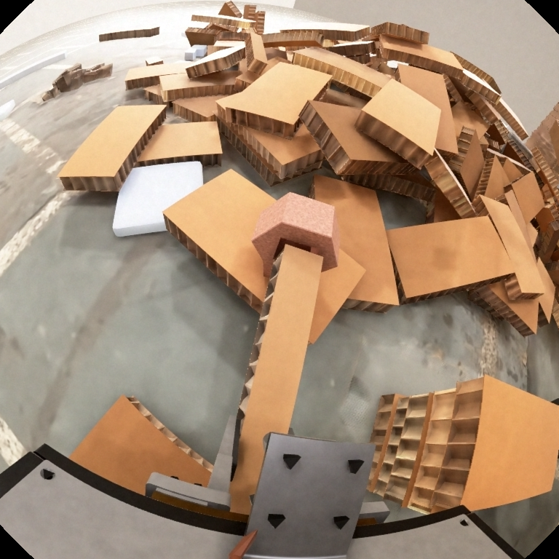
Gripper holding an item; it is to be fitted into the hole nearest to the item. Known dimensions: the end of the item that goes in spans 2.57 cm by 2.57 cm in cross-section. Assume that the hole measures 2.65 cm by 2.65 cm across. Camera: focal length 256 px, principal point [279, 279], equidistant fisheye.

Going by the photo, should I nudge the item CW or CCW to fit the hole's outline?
Nudge it 6.3° CCW.

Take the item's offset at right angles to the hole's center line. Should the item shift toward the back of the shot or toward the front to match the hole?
Toward the back

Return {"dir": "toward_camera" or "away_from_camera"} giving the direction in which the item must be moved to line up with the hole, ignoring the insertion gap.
{"dir": "away_from_camera"}

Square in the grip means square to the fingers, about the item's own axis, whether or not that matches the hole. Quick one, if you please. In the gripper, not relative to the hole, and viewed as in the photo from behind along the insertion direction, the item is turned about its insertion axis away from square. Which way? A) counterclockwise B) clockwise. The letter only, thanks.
B

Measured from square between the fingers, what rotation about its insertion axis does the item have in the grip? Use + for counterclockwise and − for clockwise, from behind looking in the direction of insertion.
-6.7°

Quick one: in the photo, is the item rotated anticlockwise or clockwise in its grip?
It's rotated clockwise in its grip.

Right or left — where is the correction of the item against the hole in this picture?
Left

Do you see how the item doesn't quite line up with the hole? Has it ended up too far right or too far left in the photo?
It's ended up too far right.

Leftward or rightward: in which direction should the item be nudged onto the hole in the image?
Leftward

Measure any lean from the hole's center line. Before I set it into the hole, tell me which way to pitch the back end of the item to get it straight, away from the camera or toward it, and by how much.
Toward the camera by 10.3°

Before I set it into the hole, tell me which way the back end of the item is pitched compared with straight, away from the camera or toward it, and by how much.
Away from the camera by 10.3°
